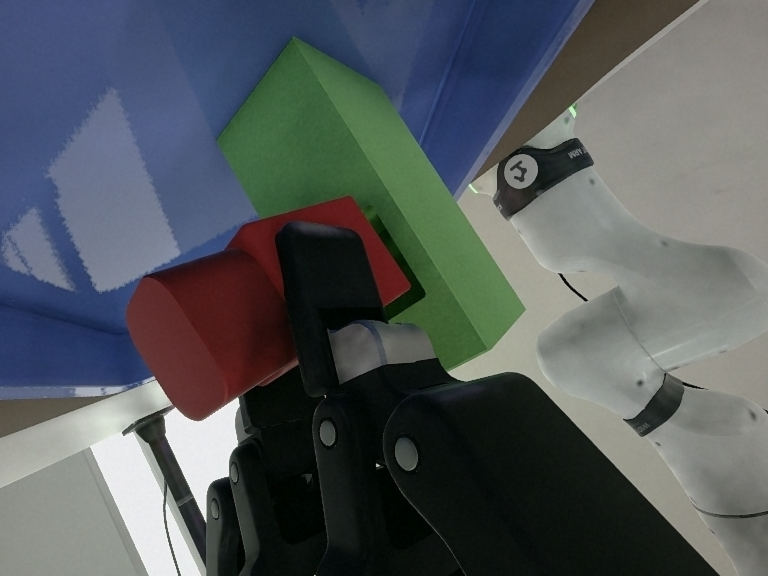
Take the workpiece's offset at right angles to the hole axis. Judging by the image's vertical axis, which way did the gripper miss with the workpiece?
Up
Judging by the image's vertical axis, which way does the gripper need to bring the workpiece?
Down
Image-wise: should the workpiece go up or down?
Down
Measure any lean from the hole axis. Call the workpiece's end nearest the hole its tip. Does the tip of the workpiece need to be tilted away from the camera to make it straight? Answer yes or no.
yes
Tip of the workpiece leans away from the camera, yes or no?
No
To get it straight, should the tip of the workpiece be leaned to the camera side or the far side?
Lean it 8° to the far side.
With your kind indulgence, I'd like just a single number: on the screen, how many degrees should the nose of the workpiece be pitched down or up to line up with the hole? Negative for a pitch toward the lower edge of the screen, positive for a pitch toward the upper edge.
-10°
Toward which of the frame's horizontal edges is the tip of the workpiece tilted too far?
Toward the top edge
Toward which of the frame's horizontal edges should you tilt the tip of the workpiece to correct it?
Toward the bottom edge
